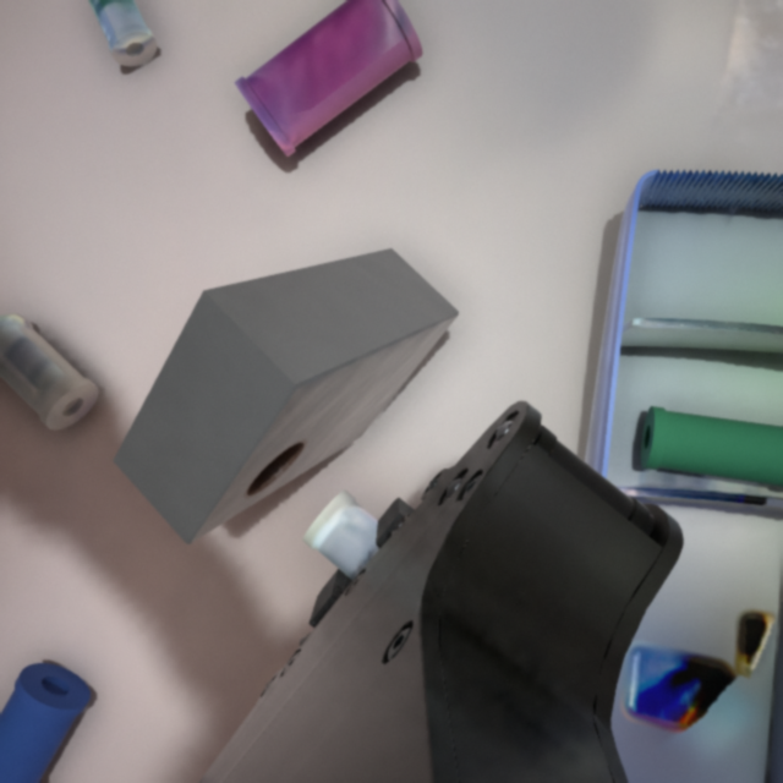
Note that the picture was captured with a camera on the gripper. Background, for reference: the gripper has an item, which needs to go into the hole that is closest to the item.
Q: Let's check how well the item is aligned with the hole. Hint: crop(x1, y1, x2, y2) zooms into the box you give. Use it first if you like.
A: crop(210, 430, 390, 610)
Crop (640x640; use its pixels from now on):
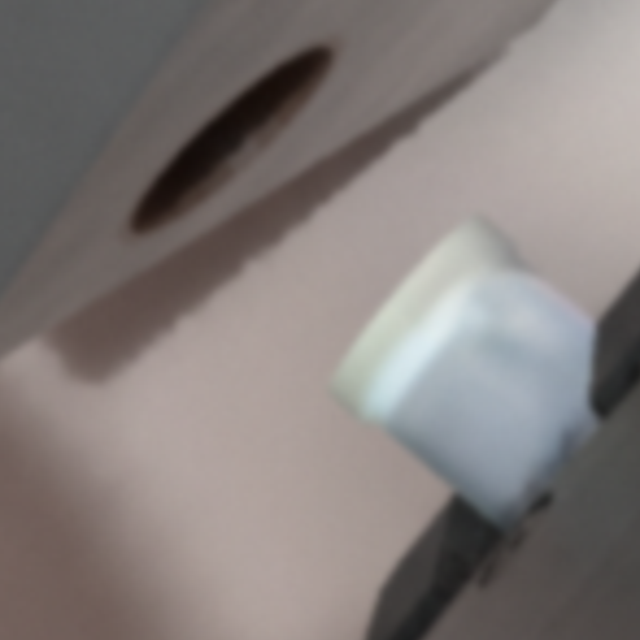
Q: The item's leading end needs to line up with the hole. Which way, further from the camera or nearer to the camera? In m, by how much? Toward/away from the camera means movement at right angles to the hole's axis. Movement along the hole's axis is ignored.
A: 0.0015 m further
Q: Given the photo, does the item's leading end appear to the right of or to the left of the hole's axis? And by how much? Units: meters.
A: 0.0007 m right
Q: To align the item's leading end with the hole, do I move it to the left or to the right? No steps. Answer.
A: left
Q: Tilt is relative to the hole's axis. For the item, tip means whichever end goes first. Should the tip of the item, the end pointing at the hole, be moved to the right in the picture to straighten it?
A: Yes
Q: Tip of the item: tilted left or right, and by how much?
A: Left by 6°
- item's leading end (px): (405, 304)
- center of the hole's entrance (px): (233, 139)
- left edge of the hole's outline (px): (133, 232)
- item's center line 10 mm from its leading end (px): (524, 404)
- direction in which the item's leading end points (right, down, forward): [-0.77, -0.61, 0.16]
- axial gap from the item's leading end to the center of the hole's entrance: 0.0159 m
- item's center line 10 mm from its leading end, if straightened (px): (512, 417)
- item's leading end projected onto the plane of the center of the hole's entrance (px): (238, 128)
